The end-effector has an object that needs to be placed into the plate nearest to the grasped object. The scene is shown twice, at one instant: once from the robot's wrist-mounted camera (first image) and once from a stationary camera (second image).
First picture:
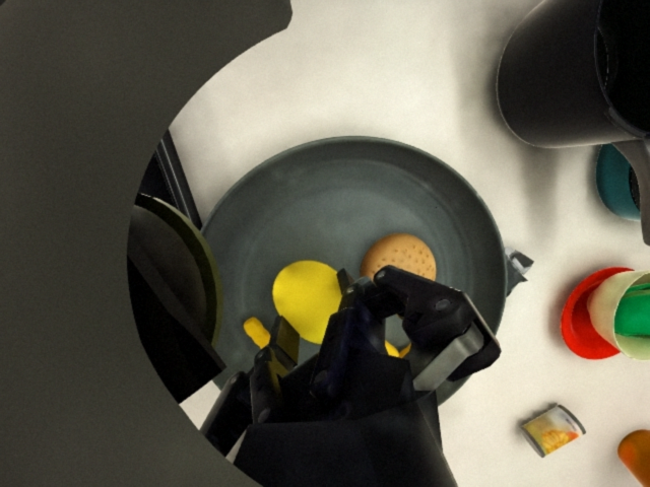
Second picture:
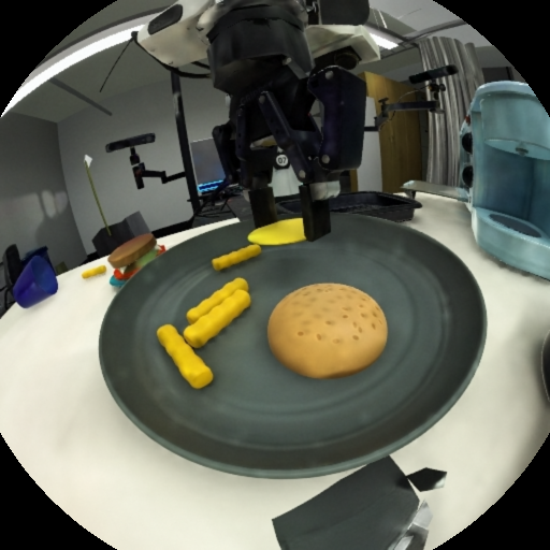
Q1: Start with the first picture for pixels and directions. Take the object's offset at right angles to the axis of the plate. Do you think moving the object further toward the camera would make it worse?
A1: Yes
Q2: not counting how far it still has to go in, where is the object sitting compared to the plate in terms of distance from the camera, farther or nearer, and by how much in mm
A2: nearer, 17.0 mm
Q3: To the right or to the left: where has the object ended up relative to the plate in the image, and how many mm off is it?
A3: To the left, 25.4 mm
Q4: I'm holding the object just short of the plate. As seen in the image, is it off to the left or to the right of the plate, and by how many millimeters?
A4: To the left, 25.4 mm
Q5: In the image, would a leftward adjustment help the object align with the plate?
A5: No
